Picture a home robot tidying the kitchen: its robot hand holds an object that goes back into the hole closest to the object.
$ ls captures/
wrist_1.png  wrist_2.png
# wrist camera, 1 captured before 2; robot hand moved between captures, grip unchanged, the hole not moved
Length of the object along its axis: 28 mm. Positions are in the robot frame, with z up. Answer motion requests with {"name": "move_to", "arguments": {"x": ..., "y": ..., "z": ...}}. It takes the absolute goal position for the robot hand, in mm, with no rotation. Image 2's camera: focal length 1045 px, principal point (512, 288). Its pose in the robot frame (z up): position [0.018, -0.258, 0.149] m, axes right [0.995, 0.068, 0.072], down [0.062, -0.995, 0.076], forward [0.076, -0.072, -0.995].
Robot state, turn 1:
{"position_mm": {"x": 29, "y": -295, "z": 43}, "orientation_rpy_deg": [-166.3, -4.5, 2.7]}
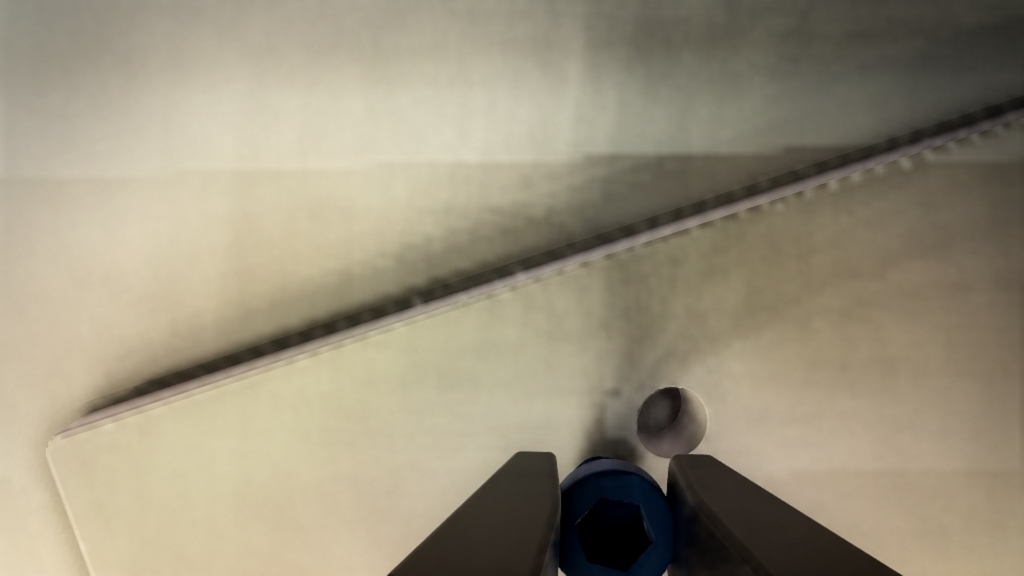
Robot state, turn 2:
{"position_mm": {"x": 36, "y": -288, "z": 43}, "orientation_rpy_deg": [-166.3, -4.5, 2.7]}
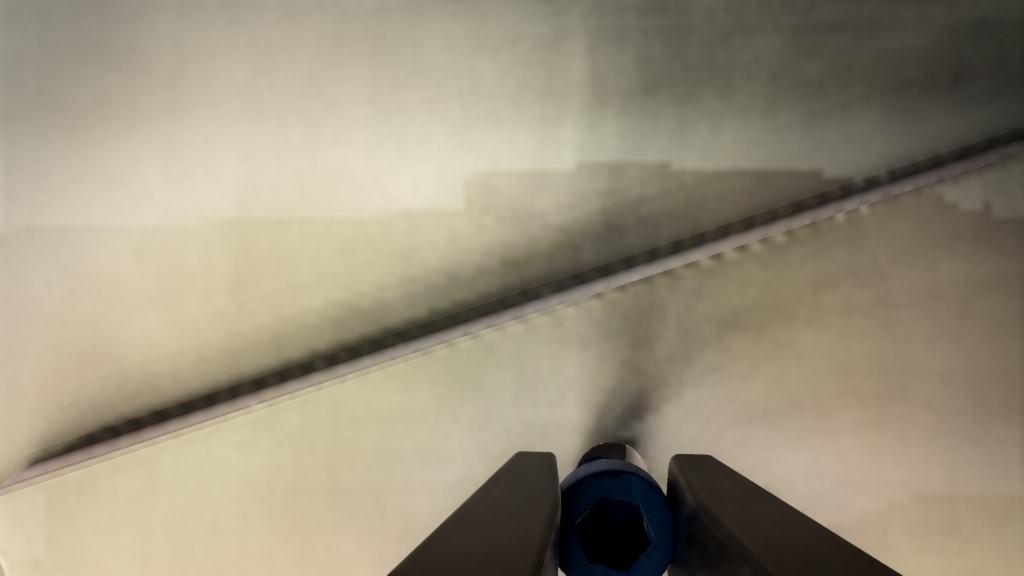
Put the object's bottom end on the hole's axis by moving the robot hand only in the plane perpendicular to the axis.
{"name": "move_to", "arguments": {"x": 38, "y": -287, "z": 43}}

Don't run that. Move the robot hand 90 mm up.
{"name": "move_to", "arguments": {"x": 36, "y": -288, "z": 133}}

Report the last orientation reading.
[-166.3, -4.5, 2.7]
